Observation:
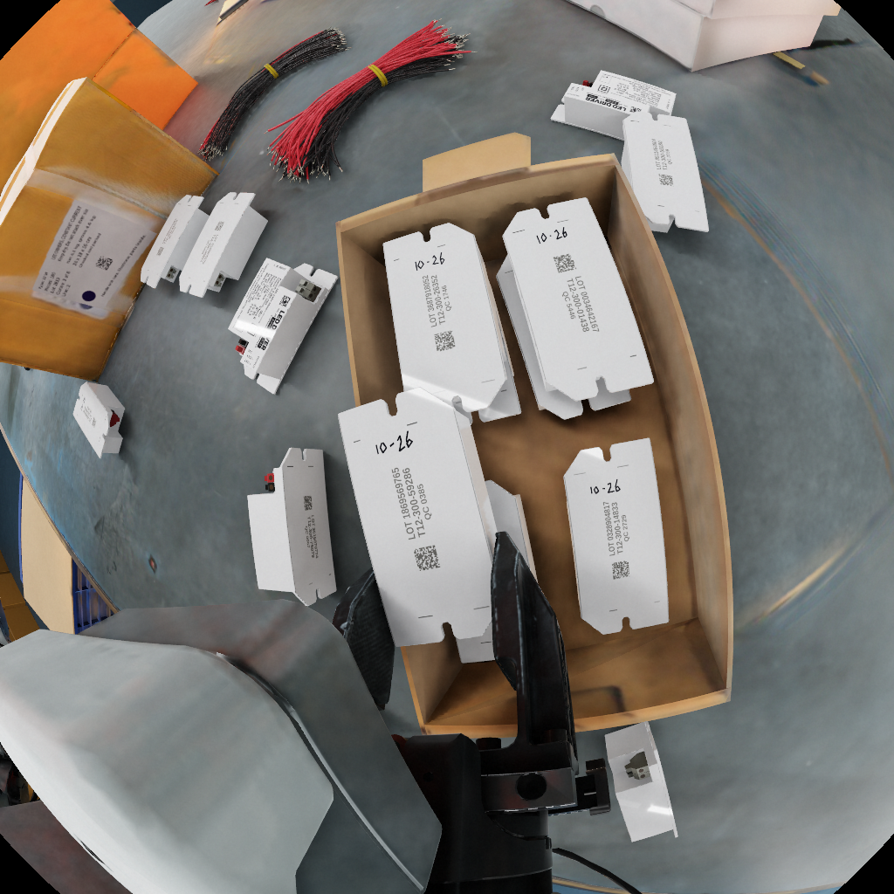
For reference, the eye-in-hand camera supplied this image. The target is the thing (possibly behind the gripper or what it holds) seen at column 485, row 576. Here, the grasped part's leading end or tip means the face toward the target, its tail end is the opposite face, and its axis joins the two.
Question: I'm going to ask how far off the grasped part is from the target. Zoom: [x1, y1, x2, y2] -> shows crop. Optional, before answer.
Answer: [120, 250, 660, 790]
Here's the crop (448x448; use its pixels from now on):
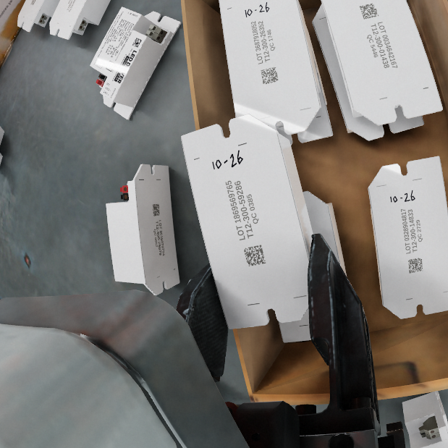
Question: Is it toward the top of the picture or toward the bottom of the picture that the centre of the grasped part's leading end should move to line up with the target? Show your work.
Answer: Leading end at (264, 217), target at (303, 270)
Gap along the axis ≈ 25.8 mm
Pushed straight on, it lands at (277, 212)
Its miss has a component of 57.8 px toward the top of the picture
Scale that way ≈ 1.84 px/mm
Offset = 57.8 / 1.84 = 31.4 mm
Final answer: down
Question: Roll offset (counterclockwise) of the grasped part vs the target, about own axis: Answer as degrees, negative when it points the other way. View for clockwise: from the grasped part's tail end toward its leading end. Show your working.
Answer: Across its leading end, its midline runs from (248, 151) to (281, 282)
Matched to the target, that would run from (250, 150) to (279, 283)
So it's rolled about 2° counterclockwise
Final answer: +2
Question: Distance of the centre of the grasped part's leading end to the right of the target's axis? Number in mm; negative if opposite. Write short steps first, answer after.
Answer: Leading end at (264, 217), target at (303, 270)
Gap along the axis ≈ 25.8 mm
Pushed straight on, it lands at (277, 212)
Its miss has a component of 26.0 px left
Scale that way ≈ 1.86 px/mm
Offset = 26.0 / 1.86 = 14.0 mm
Final answer: -14.0
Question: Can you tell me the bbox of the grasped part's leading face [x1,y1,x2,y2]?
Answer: [217, 139, 314, 288]
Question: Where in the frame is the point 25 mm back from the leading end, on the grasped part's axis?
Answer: (248, 224)
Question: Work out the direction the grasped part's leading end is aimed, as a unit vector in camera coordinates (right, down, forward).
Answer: [0.24, 0.05, 0.97]
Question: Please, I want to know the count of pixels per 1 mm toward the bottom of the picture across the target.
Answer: 1.8
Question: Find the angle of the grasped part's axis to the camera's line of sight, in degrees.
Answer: 16 degrees
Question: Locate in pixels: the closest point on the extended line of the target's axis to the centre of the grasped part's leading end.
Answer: (294, 285)
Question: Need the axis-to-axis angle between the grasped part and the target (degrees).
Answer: 1 degree
